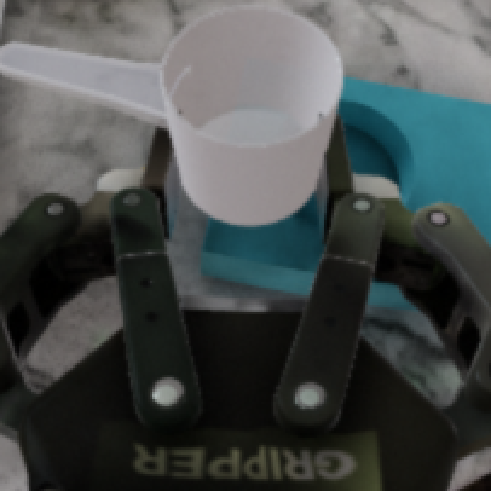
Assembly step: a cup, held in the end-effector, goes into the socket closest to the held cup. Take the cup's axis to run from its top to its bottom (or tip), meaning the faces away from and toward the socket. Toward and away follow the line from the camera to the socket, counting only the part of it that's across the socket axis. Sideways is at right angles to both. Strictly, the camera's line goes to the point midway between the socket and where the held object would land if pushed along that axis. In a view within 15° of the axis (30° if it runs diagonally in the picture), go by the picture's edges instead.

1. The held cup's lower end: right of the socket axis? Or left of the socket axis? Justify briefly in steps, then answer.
Bottom at (249, 164), socket at (343, 164)
Gap along the axis ≈ 6.5 mm
Pushed straight in, it lands at (248, 171)
Its miss has a component of 86.6 px left
Scale that way ≈ 3.07 px/mm
Offset = 86.6 / 3.07 = 28.2 mm
So: left

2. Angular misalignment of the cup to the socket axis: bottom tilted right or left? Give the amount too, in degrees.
right, 6°

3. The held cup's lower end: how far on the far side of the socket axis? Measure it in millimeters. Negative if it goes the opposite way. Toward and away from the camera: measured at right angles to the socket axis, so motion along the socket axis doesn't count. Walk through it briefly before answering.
Bottom at (249, 164), socket at (343, 164)
Gap along the axis ≈ 6.5 mm
Pushed straight in, it lands at (248, 171)
Its miss has a component of 40.5 px towards the camera
Scale that way ≈ 2.78 px/mm
Offset = 40.5 / 2.78 = 14.6 mm
So: -14.6

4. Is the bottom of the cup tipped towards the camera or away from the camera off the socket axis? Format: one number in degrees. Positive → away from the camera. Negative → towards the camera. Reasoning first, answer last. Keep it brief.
Bottom at (249, 164)
30 mm back along its center line: (251, 109)
If it were straight, that would be at (258, 121)
The difference has a component of 8.4 px away from the camera
At about 3.24 px/mm, that's 8.4 / 3.24 = 2.6 mm
Its top leans asin(2.6 / 30) = 5° that way, so its bottom points towards the camera
So: -5
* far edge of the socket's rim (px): (363, 104)
